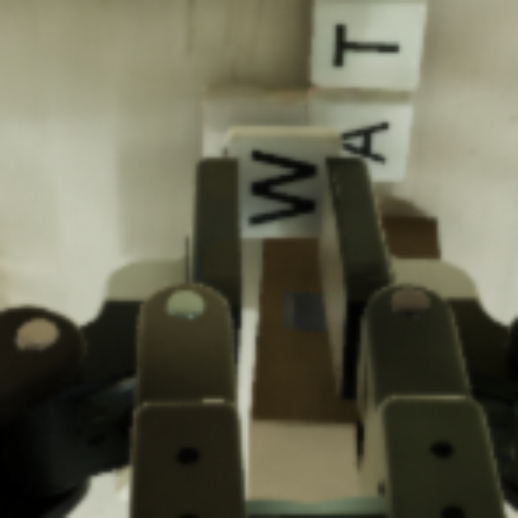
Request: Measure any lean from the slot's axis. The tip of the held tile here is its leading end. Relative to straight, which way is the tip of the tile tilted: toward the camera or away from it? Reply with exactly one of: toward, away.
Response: toward

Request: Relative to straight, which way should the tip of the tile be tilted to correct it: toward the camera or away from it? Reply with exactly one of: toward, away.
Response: away

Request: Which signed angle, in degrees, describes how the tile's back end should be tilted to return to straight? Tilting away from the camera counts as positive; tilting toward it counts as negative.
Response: -16.1°

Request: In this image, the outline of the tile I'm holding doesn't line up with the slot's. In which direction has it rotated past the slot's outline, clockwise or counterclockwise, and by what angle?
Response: Counterclockwise, 5.5°.

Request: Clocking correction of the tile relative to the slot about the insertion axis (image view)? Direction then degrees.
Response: CW 5.5 deg

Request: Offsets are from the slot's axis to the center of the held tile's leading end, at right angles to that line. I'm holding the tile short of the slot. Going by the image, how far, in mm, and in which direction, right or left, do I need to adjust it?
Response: 13.8 mm, right

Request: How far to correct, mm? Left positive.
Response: -13.8 mm

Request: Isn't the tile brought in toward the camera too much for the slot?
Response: No

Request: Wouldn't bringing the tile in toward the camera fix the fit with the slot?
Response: Yes

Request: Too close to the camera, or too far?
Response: Too far.
